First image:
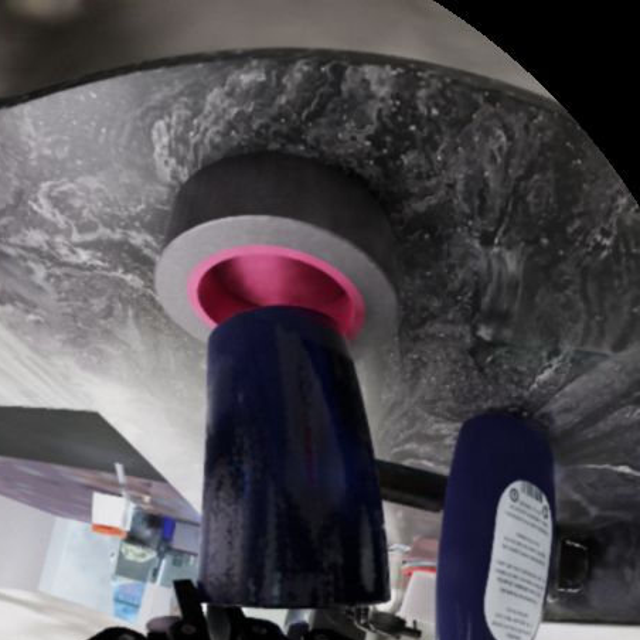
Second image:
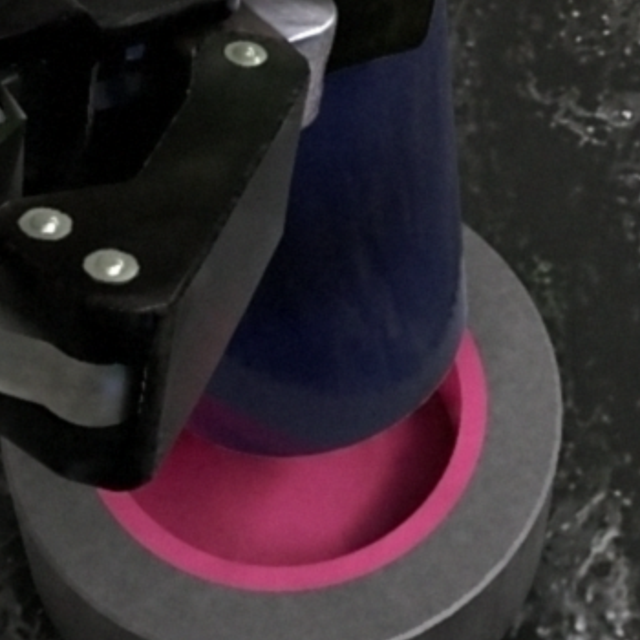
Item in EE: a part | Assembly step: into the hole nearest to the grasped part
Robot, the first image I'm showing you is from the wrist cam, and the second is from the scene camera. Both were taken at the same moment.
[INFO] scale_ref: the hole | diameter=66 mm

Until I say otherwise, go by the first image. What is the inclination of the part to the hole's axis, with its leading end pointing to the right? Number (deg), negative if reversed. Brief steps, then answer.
Leading end at (276,340)
50 mm back along its center line: (288,452)
If it were straight, that would be at (259,447)
The difference has a component of 30.0 px to the right
At about 2.52 px/mm, that's 30.0 / 2.52 = 11.9 mm
Its back end leans asin(11.9 / 50) = 14° that way, so its leading end points to the left
Final answer: -14
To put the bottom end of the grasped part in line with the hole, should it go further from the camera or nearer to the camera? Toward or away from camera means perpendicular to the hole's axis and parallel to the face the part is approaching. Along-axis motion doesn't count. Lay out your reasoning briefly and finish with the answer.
The first image: leading end at (276,340), hole at (275,307)
The second image: leading end at (306,329), hole at (282,400)
Let g be the gap along the axis, d the offset away from the first image's camera, and s the offset to the right in the first image
s ≈ 2.1 mm
In the first image it looks 14.0 mm out along the axis: 0.8 g + 0.59 d = 14.0
In the second image it looks 4.7 mm across the axis (right is positive): 0.63 d - 0.78 s = 4.7
Solving: g = 10.1 mm, d = 10.1 mm
Final answer: nearer
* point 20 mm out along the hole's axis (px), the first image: (270,346)
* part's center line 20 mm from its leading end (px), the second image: (286,258)
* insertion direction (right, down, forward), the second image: [-0.05, 0.53, 0.84]
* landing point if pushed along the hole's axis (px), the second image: (306,355)
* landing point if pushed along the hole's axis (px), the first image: (278,321)
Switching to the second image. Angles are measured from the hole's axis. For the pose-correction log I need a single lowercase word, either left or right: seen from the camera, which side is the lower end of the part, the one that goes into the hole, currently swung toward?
right
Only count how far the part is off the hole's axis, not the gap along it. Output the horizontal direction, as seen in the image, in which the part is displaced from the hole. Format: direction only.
right
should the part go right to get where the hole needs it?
no
